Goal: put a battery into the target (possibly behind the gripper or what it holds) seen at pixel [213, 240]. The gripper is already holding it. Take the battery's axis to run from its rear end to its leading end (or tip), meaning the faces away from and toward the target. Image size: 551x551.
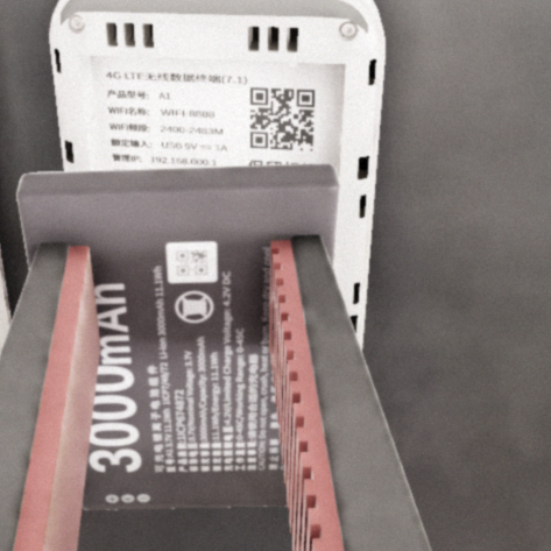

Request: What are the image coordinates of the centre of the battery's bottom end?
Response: (185, 345)
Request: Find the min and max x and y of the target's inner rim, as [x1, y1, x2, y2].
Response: [77, 52, 348, 400]
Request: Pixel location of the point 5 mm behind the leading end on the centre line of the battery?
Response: (185, 365)
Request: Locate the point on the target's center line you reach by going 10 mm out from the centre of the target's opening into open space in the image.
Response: (204, 266)
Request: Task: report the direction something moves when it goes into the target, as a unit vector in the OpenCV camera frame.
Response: [0.20, -0.51, 0.83]
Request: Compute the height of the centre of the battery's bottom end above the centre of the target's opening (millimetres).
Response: 31.5 mm
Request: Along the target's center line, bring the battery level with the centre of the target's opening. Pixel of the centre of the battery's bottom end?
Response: (213, 252)
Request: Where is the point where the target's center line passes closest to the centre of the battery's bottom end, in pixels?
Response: (183, 332)
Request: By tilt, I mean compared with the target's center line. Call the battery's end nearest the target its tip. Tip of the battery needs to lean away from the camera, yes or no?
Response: Yes
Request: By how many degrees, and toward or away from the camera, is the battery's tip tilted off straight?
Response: 3 degrees, toward the camera.
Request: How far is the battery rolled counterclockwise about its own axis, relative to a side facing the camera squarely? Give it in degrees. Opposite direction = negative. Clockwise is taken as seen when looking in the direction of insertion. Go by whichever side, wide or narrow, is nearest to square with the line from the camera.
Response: 1
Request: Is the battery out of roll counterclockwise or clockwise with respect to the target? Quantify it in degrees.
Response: Clockwise, 1 degree
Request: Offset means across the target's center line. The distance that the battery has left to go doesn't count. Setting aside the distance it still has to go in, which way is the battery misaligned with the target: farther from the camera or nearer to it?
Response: Farther
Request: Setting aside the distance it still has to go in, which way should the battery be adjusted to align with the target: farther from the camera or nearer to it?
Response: Nearer
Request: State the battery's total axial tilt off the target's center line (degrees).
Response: 13 degrees
